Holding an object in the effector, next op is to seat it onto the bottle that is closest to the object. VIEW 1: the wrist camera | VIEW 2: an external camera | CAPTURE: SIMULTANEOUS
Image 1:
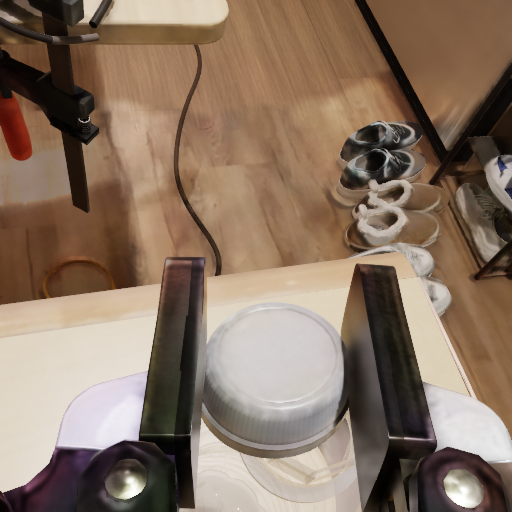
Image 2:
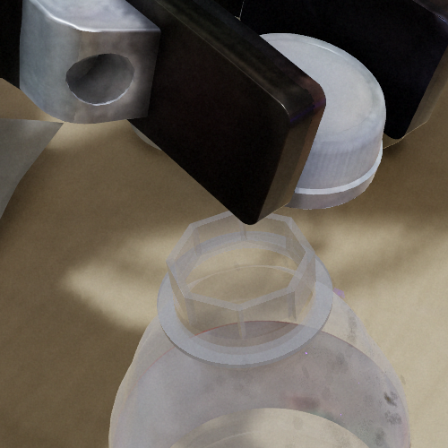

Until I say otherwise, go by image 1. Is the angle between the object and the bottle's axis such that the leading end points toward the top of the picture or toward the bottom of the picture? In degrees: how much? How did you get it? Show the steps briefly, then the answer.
Leading end at [273, 388]
10 mm back along its center line: [276, 356]
If it were straight, that would be at [285, 369]
The difference has a component of 12.3 px toward the top of the picture
At about 5.21 px/mm, that's 12.3 / 5.21 = 2.4 mm
Its back end leans asin(2.4 / 10) = 14° that way, so its leading end points toward the bottom of the picture
So: down, 14 degrees
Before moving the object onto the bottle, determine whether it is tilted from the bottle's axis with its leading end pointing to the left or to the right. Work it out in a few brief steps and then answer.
Leading end at [273, 388]
10 mm back along its center line: [276, 356]
If it were straight, that would be at [285, 369]
The difference has a component of 7.7 px to the left
At about 5.4 px/mm, that's 7.7 / 5.4 = 1.4 mm
Its back end leans asin(1.4 / 10) = 8° that way, so its leading end points to the right
So: right
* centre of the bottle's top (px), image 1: [315, 417]
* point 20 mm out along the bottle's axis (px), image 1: [344, 386]
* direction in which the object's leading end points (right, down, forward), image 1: [-0.05, 0.72, 0.69]
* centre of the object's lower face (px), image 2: [288, 142]
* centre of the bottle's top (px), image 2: [239, 255]
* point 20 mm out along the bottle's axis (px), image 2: [228, 158]
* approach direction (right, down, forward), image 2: [0.09, 0.64, 0.76]
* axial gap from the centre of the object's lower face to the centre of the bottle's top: 15.5 mm
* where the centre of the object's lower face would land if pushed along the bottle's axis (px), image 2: [291, 215]
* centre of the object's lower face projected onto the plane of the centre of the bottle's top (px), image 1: [257, 412]
